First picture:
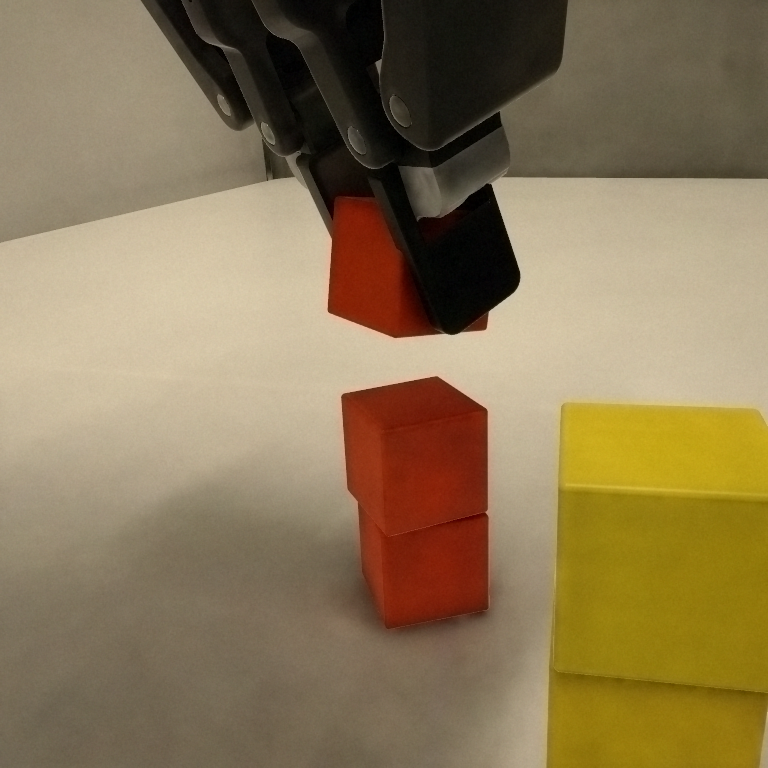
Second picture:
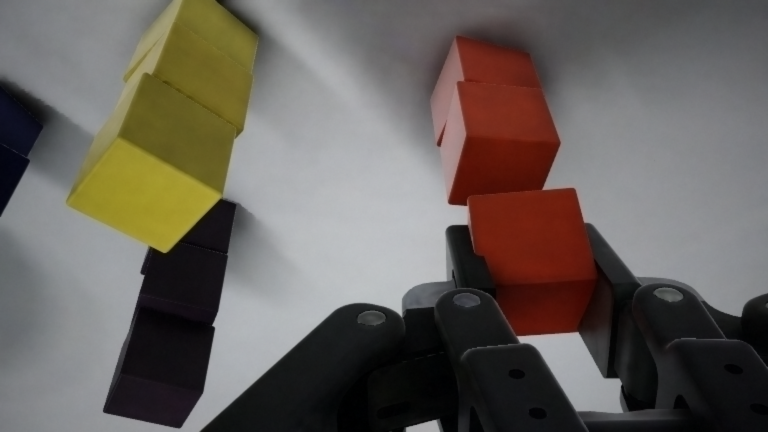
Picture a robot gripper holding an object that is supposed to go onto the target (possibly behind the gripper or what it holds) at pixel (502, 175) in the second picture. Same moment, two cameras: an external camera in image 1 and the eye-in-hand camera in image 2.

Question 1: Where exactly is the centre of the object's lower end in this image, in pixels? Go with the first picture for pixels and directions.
[406, 322]
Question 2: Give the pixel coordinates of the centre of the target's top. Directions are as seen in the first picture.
[411, 400]
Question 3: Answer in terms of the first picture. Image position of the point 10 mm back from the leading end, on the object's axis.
[410, 276]
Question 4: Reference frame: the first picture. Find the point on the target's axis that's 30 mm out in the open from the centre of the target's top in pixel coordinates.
[407, 269]
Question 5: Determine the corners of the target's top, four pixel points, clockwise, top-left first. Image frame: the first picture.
[339, 392], [438, 374], [490, 408], [381, 431]
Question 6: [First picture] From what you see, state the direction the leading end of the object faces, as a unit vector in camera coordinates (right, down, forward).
[-0.08, 0.96, 0.28]
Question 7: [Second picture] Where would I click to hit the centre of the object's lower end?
[517, 222]
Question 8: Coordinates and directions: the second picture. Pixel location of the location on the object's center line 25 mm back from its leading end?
[533, 309]
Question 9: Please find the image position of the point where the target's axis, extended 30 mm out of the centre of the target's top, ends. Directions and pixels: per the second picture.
[522, 257]
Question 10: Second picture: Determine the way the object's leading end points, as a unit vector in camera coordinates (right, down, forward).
[-0.03, -0.80, 0.61]
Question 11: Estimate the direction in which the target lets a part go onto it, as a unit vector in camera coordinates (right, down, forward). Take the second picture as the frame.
[-0.03, -0.70, 0.71]
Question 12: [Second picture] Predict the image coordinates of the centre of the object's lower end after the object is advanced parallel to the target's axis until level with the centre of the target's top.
[506, 174]
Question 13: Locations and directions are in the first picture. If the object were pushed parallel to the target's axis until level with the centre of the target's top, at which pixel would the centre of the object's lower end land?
[408, 399]
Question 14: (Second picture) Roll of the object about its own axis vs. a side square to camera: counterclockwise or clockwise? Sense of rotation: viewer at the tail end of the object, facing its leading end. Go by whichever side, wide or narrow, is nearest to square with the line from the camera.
Clockwise
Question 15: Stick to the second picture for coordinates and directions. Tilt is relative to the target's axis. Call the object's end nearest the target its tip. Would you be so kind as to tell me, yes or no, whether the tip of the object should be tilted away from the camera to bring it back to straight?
Yes
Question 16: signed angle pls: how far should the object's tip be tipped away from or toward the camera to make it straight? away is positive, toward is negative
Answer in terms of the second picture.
+8°
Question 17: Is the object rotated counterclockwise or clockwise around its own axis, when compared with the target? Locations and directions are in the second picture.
Counterclockwise
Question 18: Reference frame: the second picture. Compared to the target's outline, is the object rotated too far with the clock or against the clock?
against
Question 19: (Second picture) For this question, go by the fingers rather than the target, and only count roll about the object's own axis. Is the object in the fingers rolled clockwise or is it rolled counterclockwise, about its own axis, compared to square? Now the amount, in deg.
Counterclockwise, 5°
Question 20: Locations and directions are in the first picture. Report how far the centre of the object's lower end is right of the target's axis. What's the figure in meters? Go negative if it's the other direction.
-0.0007
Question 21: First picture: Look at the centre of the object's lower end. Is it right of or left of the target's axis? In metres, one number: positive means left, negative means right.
0.0007
